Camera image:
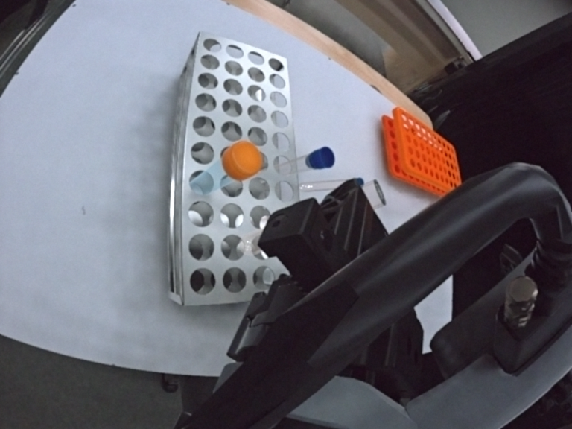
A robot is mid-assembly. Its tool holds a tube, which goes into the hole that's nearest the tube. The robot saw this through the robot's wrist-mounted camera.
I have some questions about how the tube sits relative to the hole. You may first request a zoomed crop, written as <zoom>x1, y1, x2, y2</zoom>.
<zoom>180, 190, 280, 290</zoom>
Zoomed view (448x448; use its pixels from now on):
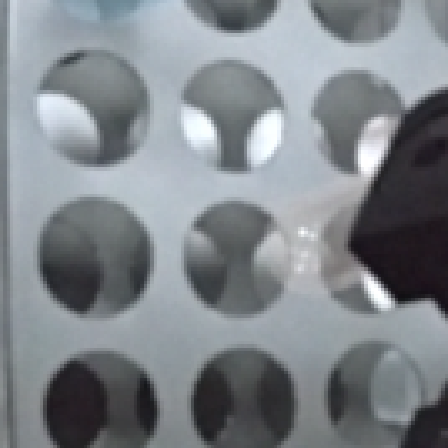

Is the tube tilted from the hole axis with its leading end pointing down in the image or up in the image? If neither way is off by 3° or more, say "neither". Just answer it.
down

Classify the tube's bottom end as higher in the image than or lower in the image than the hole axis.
lower

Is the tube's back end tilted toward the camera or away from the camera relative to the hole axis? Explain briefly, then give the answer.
Leading end at (278, 259)
10 mm back along its center line: (327, 240)
If it were straight, that would be at (304, 253)
The difference has a component of 28.7 px away from the camera
At about 6.08 px/mm, that's 28.7 / 6.08 = 4.7 mm
Its back end leans asin(4.7 / 10) = 28° that way, so its leading end points toward the camera
Final answer: away

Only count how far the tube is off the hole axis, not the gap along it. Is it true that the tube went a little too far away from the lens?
Yes

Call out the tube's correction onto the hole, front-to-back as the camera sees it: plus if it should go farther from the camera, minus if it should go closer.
-2.9 mm
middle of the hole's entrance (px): (237, 259)
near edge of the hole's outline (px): (185, 271)
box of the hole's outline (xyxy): [183, 202, 289, 316]
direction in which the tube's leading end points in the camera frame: [-0.82, 0.35, 0.45]
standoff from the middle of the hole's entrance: 9.3 mm
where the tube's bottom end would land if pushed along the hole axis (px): (255, 264)
